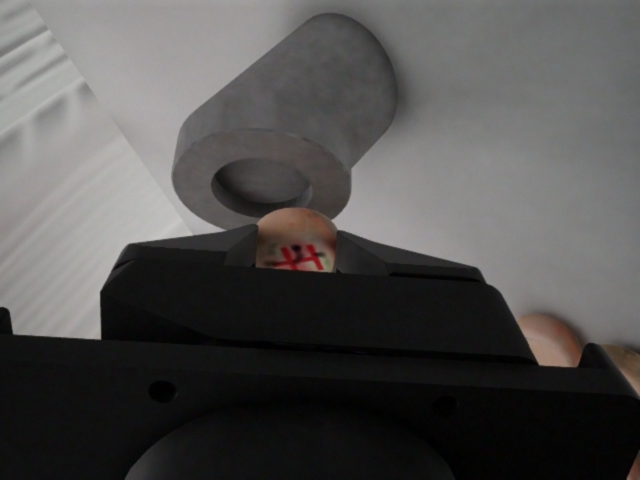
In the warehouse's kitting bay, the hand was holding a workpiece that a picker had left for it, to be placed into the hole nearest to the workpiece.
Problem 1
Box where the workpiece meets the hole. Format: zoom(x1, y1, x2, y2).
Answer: zoom(110, 80, 440, 410)
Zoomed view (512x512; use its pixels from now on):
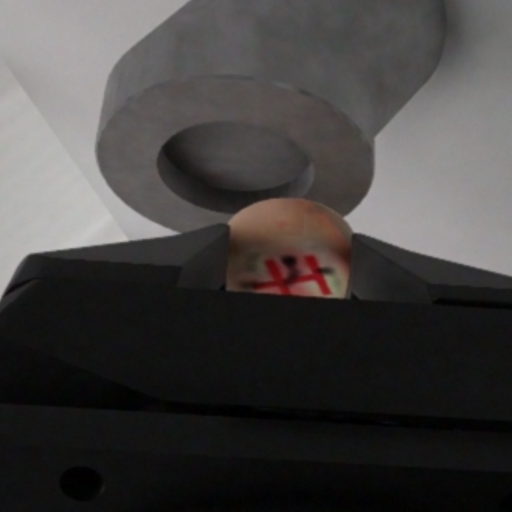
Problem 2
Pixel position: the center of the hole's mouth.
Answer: [235, 170]
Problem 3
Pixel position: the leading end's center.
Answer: [289, 238]
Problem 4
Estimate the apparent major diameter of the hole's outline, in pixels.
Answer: 158 px
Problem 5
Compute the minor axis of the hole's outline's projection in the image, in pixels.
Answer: 93 px
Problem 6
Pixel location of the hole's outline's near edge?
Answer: [236, 121]
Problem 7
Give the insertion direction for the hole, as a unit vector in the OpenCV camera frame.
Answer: [0.02, -0.85, 0.53]
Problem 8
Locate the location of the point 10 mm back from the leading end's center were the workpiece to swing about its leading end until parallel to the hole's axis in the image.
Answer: [287, 283]
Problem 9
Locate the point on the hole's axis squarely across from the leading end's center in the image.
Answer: [231, 219]
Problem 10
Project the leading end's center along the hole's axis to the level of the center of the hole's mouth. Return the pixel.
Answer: [291, 190]
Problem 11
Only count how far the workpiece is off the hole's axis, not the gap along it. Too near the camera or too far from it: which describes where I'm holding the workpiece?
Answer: Too far from it.
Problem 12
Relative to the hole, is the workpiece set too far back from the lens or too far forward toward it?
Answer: Too far back from the lens, 5.5 mm.
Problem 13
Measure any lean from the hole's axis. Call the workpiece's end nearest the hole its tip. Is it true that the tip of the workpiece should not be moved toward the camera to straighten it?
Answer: No
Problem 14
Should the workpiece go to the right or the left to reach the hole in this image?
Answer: The left
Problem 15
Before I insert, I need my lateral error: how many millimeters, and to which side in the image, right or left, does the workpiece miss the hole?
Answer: 11.4 mm, right
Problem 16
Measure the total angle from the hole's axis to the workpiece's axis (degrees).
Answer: 7.4°
